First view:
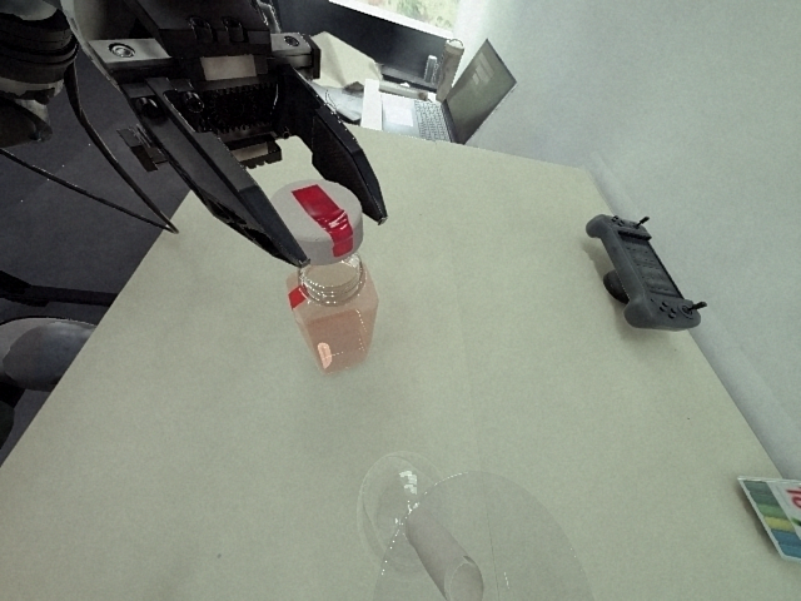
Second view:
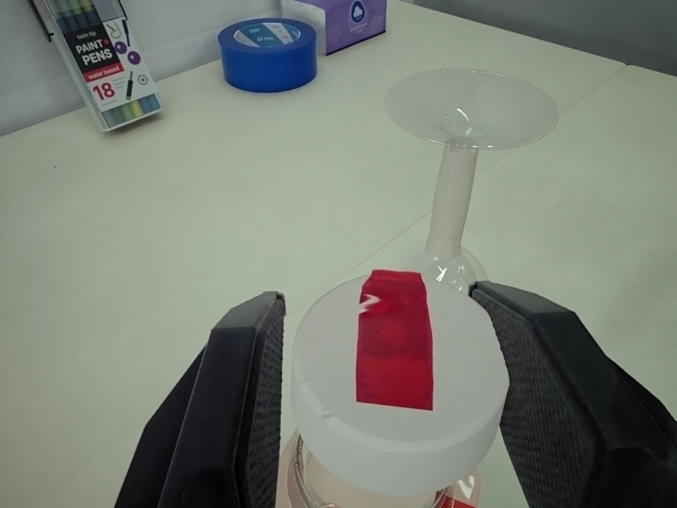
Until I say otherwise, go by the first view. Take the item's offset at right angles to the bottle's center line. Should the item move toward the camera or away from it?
away
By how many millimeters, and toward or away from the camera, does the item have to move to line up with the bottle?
1 mm away from the camera.
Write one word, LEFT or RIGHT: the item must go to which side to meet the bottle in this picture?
RIGHT
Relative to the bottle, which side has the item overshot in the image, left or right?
Left
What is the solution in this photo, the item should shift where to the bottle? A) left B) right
B
